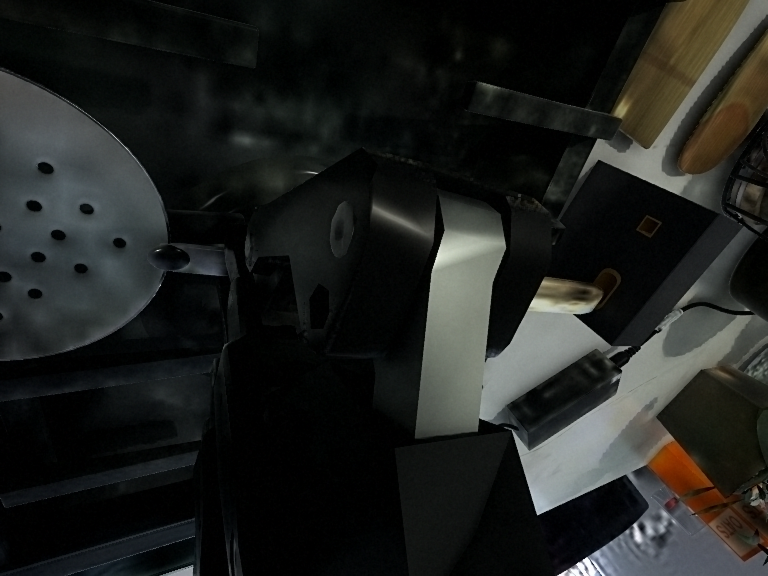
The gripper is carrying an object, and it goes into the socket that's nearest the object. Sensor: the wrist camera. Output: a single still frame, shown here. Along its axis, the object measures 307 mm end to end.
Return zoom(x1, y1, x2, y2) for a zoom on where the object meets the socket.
zoom(530, 240, 650, 360)
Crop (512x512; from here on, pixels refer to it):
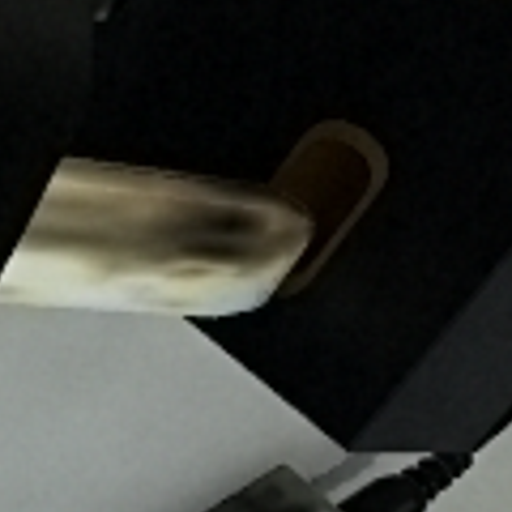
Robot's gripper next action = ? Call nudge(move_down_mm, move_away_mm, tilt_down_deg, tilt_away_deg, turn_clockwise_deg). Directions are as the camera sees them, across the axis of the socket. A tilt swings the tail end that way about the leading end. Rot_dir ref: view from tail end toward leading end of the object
nudge(-6.7, -2.5, 0, -4, 0)
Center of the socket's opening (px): x=305, y=209
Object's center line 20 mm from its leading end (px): x=184, y=244
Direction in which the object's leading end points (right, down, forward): [0.86, 0.08, 0.51]
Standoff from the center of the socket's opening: 1.0 mm
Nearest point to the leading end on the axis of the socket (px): x=301, y=208
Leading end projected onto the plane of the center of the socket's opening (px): x=279, y=255
